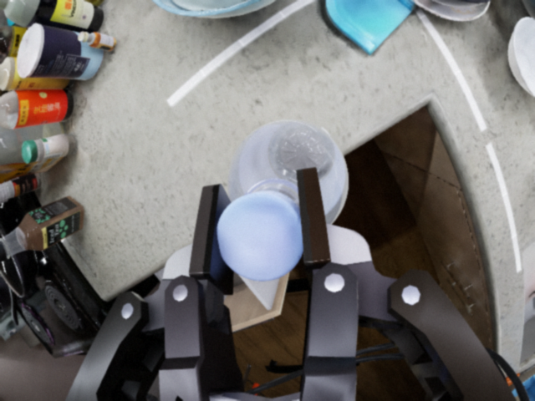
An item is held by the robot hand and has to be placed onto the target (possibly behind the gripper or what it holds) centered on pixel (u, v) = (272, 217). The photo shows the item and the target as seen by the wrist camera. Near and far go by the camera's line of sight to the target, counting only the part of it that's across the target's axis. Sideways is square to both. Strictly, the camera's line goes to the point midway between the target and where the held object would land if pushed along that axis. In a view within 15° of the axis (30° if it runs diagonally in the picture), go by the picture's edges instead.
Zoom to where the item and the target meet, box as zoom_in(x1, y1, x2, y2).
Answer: zoom_in(190, 160, 340, 310)
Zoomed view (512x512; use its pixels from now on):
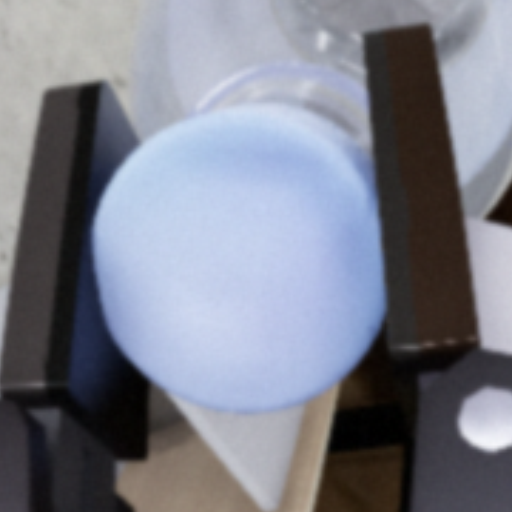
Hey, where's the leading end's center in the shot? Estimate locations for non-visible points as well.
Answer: [263, 235]
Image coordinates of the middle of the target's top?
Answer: [282, 195]
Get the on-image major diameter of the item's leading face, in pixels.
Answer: 262 px
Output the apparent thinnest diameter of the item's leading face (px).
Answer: 253 px
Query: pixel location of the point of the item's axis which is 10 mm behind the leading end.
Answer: [248, 251]
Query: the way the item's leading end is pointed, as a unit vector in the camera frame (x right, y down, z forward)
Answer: [0.15, -0.06, 0.99]
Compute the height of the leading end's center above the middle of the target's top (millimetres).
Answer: 6.0 mm
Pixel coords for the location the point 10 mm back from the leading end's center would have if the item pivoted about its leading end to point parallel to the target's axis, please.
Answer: [246, 273]
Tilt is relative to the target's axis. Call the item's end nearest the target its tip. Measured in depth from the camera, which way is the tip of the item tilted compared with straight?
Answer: Away from the camera
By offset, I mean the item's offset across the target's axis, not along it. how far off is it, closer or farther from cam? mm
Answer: farther, 2.9 mm
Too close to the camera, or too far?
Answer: Too far.
